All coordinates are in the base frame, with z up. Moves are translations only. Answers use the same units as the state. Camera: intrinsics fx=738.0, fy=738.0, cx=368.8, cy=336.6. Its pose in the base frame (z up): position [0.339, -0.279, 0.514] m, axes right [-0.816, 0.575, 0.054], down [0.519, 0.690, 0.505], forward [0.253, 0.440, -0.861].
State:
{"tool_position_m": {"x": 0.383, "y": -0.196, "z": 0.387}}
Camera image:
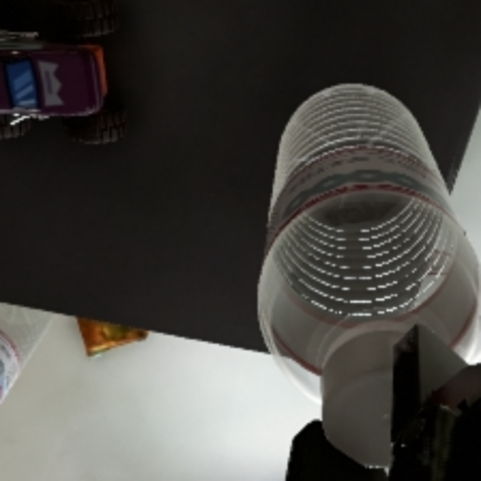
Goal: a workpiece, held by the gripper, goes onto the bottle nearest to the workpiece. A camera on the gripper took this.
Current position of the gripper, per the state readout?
{"x": 0.383, "y": -0.196, "z": 0.387}

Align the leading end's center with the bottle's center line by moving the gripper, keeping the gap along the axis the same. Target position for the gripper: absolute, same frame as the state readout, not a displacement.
{"x": 0.386, "y": -0.190, "z": 0.387}

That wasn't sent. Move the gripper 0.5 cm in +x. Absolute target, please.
{"x": 0.388, "y": -0.196, "z": 0.387}
